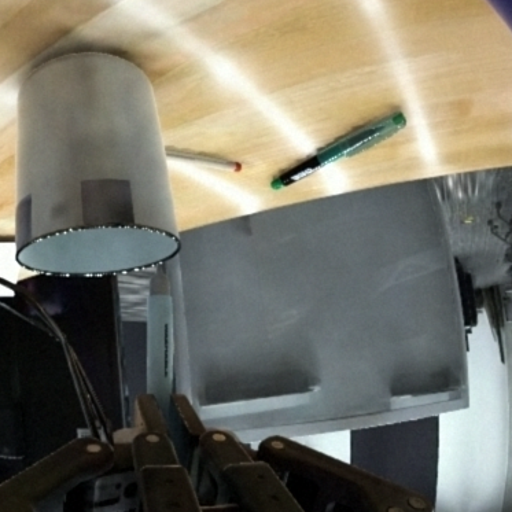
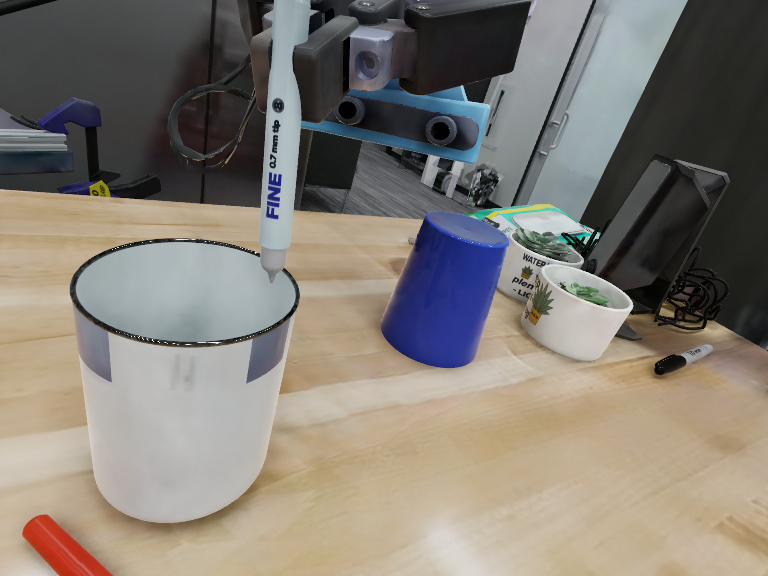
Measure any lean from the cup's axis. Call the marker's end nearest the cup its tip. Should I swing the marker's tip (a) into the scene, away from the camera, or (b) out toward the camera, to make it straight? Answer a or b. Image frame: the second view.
a
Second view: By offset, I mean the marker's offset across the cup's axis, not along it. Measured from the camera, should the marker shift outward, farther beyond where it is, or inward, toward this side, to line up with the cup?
Outward
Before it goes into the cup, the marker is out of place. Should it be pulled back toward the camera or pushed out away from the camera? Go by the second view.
Pushed out
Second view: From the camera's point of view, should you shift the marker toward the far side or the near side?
The far side
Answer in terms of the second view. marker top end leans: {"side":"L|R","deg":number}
{"side":"L","deg":3}
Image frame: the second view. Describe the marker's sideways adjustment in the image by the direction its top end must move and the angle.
Right, 3°
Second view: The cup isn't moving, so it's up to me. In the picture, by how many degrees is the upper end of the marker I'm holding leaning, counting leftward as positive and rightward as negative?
3°
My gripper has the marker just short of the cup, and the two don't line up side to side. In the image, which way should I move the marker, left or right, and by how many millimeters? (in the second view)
Left, 25.1 mm
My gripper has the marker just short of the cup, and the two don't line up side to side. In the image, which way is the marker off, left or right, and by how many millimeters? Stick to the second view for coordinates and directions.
Right, 25.1 mm
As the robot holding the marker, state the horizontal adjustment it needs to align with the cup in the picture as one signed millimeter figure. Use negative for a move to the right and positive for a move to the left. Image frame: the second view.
+25.1 mm
